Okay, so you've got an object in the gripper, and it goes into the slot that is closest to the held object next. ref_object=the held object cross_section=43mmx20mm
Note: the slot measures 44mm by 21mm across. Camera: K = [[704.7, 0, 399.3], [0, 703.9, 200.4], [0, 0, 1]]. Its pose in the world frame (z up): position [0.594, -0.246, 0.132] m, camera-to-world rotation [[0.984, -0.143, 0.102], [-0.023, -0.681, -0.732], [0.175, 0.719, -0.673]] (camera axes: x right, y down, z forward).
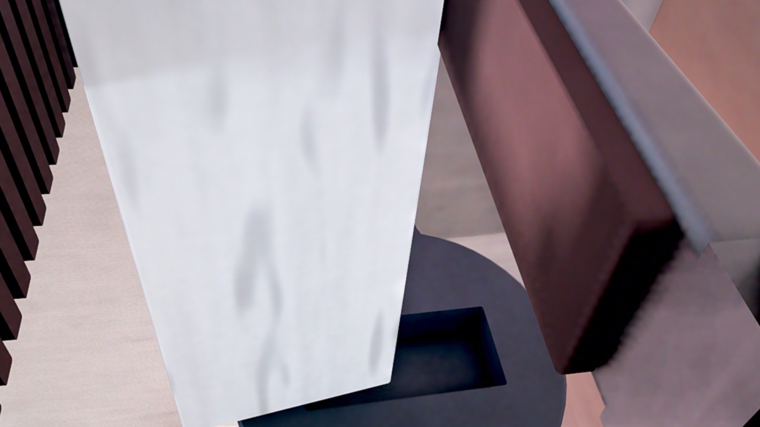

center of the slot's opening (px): (400, 354)
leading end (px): (281, 367)
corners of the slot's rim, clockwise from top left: (296, 326), (482, 306), (507, 384), (305, 411)
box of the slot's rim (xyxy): [296, 306, 507, 411]
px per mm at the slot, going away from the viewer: 3.9
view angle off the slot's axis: 32°
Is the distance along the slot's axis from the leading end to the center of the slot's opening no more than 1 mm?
yes
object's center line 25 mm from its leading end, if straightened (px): (276, 298)
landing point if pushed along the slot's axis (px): (282, 368)
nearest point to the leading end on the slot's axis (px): (400, 353)
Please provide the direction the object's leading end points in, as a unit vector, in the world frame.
[-0.11, -0.99, 0.00]
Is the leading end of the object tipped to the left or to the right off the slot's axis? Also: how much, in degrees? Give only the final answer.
0°
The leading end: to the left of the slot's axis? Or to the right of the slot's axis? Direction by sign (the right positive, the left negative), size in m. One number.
-0.0257
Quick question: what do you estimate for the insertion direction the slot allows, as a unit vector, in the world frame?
[-0.10, -0.99, 0.00]
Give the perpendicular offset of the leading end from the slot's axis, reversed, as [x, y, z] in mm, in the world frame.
[25.8, -2.7, -0.1]
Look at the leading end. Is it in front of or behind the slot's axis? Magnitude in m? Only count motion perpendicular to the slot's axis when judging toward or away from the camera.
0.0041 m in front
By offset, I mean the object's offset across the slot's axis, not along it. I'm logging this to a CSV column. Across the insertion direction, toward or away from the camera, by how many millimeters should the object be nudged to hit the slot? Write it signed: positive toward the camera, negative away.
-4.1
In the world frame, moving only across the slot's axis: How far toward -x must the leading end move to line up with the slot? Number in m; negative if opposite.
-0.0258
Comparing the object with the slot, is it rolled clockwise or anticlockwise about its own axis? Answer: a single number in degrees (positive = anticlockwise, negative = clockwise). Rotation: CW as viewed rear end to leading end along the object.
8
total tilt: 1°
